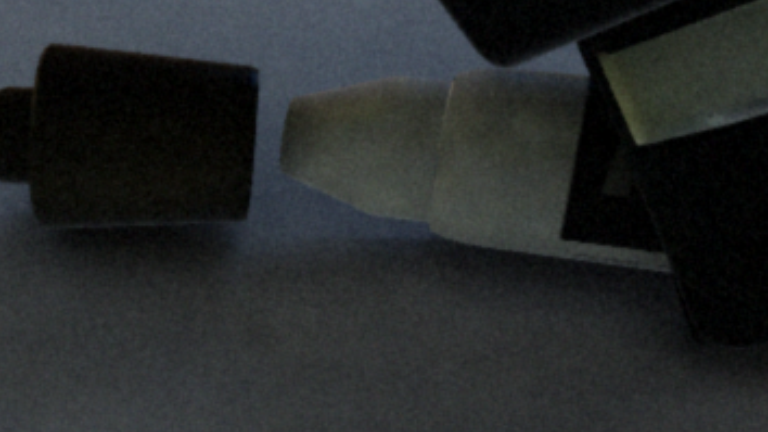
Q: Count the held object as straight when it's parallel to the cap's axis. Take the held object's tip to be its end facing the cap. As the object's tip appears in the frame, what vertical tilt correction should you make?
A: Tip tilted down
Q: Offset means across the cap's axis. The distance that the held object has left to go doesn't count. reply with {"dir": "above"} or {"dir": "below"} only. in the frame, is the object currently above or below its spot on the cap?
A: {"dir": "above"}
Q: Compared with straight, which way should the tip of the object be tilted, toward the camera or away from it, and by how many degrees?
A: Toward the camera, 9°
